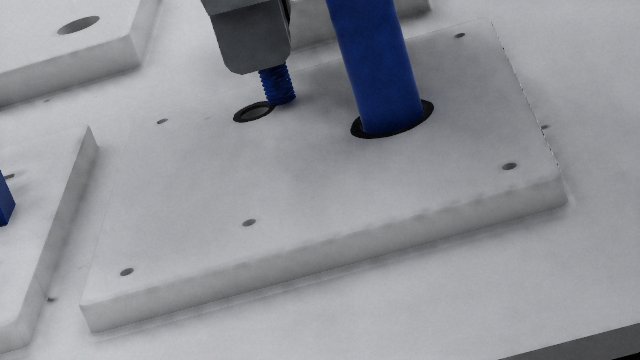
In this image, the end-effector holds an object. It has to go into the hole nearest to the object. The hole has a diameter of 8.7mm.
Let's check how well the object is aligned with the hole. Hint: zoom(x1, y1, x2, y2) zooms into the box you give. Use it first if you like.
zoom(200, 30, 360, 190)
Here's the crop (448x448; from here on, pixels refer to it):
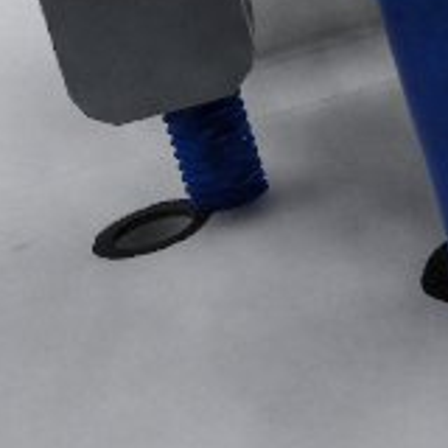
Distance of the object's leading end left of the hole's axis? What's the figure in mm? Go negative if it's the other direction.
-8.4
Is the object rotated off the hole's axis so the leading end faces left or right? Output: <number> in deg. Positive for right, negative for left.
-1
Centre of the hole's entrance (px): (152, 228)
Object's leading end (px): (229, 196)
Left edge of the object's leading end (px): (189, 209)
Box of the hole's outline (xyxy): [110, 208, 193, 248]
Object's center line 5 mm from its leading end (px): (214, 151)
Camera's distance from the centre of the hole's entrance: 35.8 cm
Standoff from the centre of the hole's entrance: 1.1 mm
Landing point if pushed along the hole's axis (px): (232, 205)
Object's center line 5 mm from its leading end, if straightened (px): (214, 151)
